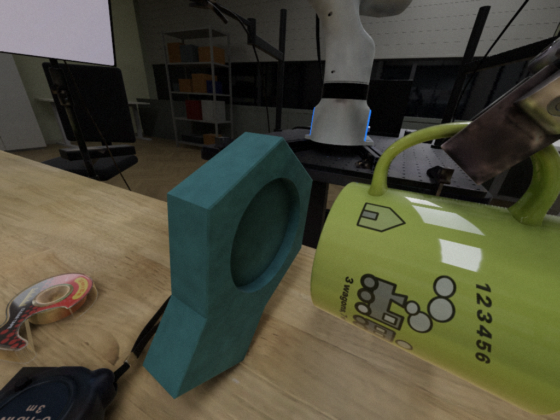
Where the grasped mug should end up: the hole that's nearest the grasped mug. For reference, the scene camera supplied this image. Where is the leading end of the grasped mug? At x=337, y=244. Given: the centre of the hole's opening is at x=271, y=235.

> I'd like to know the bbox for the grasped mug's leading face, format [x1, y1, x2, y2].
[309, 181, 358, 306]

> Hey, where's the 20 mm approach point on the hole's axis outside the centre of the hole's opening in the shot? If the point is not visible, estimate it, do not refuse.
x=295, y=245

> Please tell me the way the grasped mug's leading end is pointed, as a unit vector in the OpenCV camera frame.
[-0.84, -0.24, 0.49]

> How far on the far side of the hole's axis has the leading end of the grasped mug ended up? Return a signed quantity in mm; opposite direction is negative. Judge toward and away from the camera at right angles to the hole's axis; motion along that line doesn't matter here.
2

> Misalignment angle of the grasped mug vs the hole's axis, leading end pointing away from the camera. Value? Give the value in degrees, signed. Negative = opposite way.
2

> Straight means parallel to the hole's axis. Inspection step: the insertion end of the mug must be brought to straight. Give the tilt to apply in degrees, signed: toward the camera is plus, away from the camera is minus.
2°

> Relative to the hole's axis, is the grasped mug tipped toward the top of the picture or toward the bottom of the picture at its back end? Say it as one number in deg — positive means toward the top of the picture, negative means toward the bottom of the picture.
2

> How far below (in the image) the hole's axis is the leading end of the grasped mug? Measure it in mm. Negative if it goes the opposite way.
-11

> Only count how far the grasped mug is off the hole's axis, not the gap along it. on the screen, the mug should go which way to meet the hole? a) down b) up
a

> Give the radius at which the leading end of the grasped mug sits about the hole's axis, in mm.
11 mm
